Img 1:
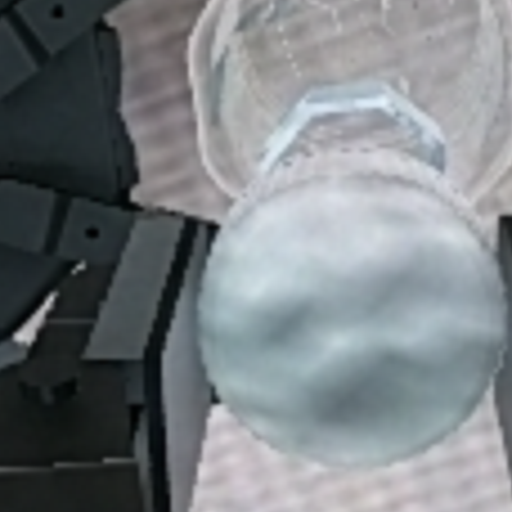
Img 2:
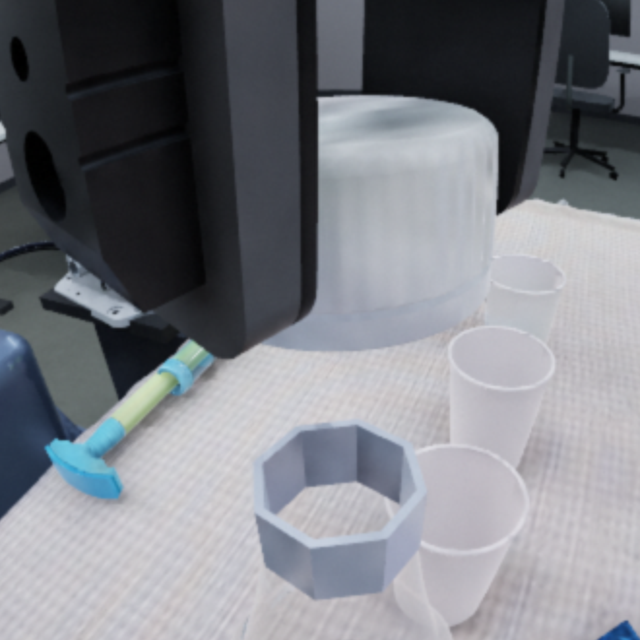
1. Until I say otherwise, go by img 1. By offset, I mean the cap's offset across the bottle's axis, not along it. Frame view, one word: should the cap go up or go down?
up
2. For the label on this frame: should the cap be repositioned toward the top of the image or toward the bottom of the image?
Top
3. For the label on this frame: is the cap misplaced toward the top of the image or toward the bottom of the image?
Bottom
